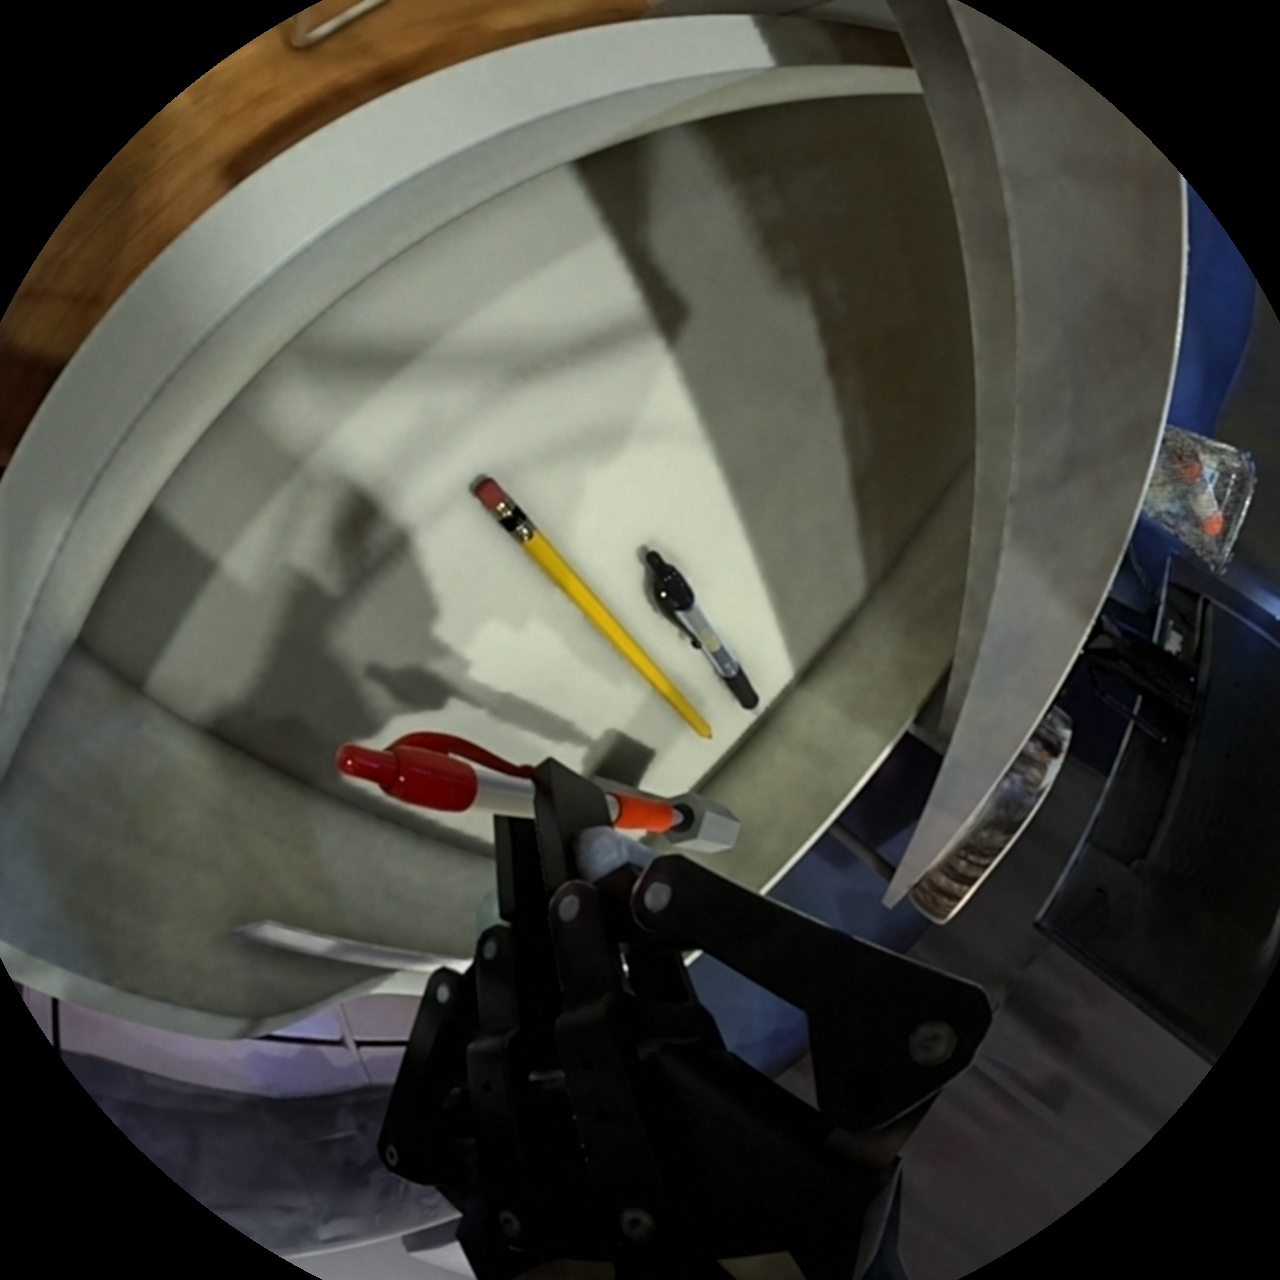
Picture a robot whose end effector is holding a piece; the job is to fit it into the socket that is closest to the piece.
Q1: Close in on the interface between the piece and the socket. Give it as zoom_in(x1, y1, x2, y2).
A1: zoom_in(610, 770, 710, 870)
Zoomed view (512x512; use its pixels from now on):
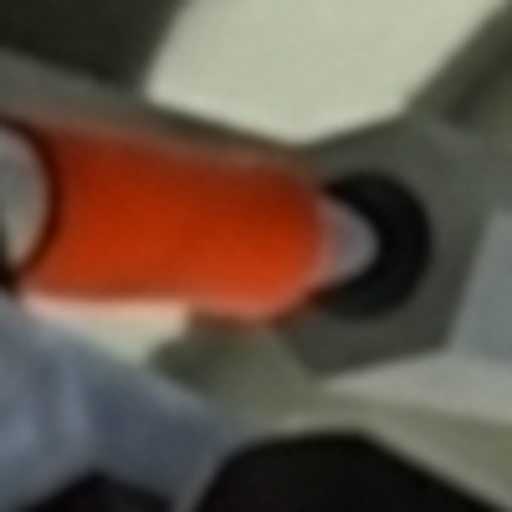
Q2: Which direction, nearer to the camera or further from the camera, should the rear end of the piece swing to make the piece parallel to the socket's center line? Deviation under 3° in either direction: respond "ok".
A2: further
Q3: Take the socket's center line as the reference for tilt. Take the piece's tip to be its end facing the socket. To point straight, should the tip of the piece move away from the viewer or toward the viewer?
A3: toward
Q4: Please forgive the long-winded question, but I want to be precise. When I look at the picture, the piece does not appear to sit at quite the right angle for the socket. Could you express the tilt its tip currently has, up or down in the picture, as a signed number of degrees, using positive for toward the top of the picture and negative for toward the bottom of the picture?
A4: +4.6°
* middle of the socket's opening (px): (360, 246)
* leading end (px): (349, 245)
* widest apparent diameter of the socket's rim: 159 px
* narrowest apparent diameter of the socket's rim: 141 px
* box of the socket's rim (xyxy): [289, 168, 433, 324]
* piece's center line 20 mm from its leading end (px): (240, 233)
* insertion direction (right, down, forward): [0.51, 0.44, 0.74]
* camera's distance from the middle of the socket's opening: 20.4 cm
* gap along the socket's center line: 1.4 mm
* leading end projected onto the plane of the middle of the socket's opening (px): (357, 247)
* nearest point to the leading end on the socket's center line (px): (352, 243)
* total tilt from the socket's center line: 6.8°
